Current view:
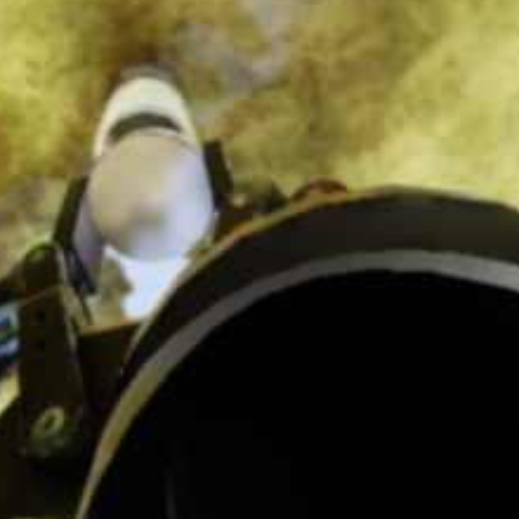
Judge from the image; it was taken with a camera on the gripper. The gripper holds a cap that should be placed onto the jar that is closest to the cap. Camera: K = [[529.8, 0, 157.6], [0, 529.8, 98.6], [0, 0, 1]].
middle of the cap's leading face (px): (154, 190)
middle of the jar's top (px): (145, 158)
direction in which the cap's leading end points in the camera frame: [0.14, -0.02, 0.99]
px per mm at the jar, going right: 2.6
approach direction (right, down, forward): [-0.03, -0.16, 0.99]
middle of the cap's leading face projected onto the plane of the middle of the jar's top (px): (154, 178)
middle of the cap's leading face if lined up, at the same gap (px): (145, 168)

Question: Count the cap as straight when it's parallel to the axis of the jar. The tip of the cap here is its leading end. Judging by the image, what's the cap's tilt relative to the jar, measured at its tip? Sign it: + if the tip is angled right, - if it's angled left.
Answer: 9°

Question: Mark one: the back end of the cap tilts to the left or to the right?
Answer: left

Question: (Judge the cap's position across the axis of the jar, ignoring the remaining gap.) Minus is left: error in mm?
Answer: 3.0 mm

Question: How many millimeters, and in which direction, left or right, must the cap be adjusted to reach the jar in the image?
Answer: 3.0 mm, left

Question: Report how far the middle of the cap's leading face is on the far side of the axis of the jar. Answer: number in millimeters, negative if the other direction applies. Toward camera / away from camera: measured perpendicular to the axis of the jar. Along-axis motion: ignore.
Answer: 8.1

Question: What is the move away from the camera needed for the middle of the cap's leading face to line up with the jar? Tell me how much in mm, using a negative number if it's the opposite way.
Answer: -8.1
